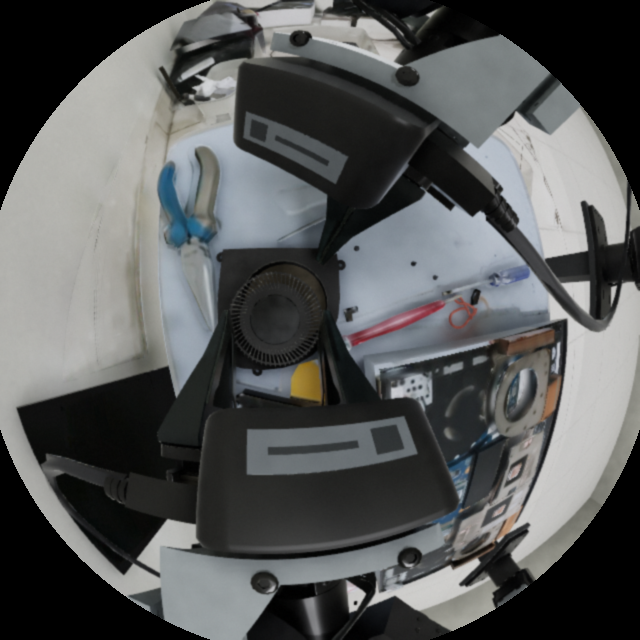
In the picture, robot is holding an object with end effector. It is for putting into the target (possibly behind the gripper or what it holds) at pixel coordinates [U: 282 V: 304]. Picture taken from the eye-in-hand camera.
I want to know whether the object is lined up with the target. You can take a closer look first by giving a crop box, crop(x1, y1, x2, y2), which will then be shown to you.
crop(170, 190, 380, 400)
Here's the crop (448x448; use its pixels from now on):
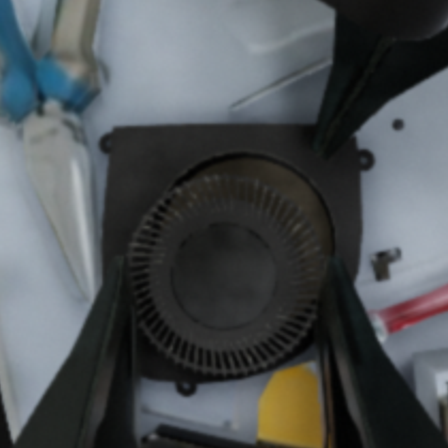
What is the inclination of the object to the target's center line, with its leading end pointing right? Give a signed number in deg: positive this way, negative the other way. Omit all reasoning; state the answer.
-6
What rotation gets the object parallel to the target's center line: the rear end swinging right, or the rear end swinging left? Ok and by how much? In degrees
Left, 6°
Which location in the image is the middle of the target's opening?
[241, 245]
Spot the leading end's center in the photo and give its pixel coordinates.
[224, 275]
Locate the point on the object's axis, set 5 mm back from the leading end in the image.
[224, 277]
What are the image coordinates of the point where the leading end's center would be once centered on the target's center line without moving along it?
[236, 244]
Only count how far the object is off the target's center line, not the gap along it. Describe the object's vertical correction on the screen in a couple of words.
Move it up
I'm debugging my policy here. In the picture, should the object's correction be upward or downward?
Upward
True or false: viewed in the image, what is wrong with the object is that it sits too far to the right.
False
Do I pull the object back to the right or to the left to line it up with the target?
right
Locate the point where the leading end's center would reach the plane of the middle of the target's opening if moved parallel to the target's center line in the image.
[230, 273]
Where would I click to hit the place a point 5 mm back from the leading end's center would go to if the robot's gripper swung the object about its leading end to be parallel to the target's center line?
[222, 276]
